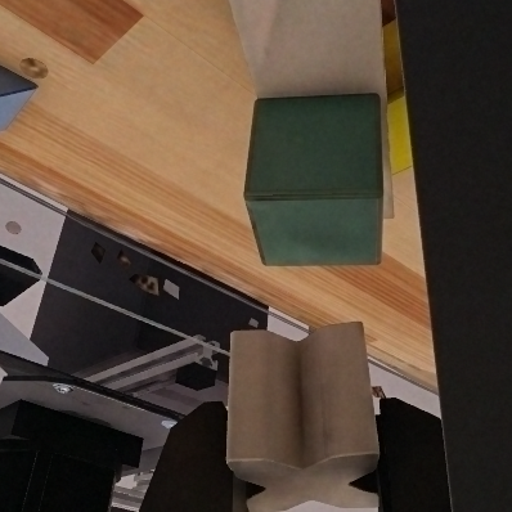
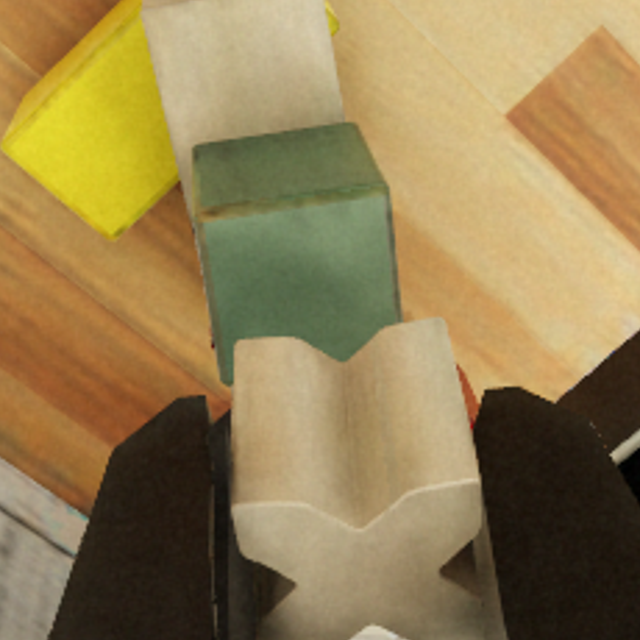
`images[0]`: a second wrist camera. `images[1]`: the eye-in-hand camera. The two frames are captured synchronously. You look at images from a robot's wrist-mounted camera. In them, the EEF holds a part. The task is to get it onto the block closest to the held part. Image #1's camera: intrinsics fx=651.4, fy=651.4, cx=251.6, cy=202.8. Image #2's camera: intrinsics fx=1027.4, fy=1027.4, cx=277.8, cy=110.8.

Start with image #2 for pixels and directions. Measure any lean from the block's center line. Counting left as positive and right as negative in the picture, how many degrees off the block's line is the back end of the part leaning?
6°

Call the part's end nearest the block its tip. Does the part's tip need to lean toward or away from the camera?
It needs to lean away from the camera.

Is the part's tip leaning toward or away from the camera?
It's leaning toward the camera.

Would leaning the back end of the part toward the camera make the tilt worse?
No

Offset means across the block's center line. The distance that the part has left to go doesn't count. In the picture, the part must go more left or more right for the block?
More left
